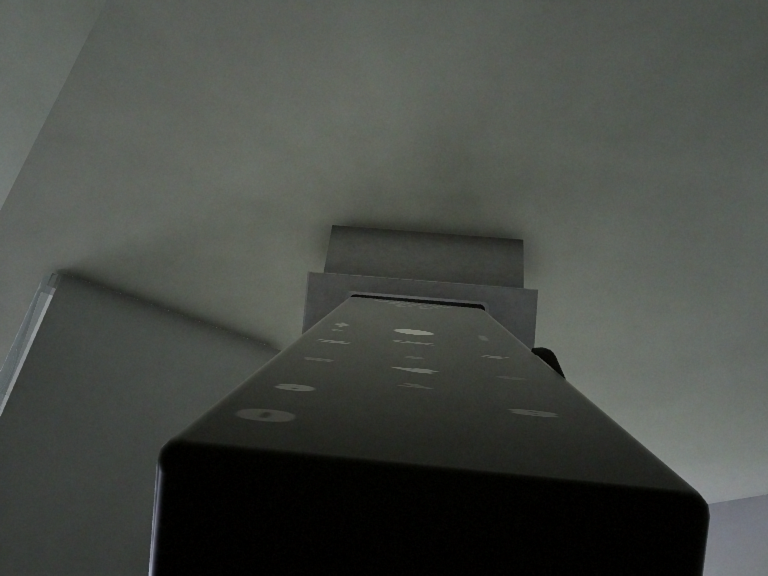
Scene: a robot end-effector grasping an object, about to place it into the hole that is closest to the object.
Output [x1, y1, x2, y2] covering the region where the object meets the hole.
[290, 150, 630, 490]
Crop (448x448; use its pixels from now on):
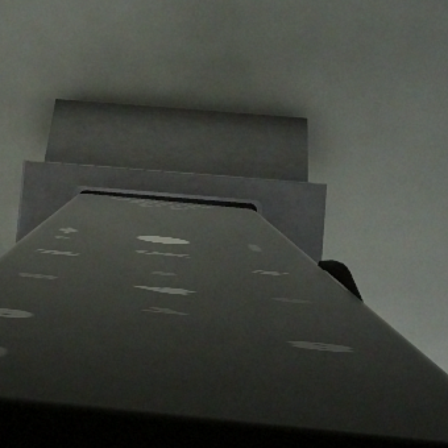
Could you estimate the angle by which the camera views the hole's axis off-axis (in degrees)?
2°
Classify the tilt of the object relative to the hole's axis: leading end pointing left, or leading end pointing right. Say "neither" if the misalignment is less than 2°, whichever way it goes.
neither
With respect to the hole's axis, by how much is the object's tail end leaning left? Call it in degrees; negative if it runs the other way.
-1
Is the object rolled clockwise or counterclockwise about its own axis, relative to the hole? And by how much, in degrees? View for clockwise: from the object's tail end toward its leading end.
clockwise, 1°
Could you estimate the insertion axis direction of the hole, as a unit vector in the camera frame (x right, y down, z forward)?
[0.06, 0.08, 1.00]
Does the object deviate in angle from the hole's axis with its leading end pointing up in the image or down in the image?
up
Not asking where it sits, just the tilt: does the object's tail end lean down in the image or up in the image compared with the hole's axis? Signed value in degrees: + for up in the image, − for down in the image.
-8
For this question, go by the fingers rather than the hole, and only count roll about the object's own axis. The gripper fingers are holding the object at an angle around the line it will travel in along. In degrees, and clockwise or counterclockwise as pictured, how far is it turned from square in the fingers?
6 degrees, clockwise
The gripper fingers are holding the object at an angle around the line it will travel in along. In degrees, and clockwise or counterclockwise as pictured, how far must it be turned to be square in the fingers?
6 degrees, counterclockwise
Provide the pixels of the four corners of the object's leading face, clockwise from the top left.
[77, 192], [256, 209], [249, 276], [71, 259]
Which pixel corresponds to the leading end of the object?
[163, 234]
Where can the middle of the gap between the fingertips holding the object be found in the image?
[161, 277]
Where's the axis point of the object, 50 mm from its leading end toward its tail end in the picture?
[164, 269]
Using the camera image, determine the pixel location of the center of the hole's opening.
[164, 233]
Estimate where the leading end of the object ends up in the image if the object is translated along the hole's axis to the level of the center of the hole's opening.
[163, 235]
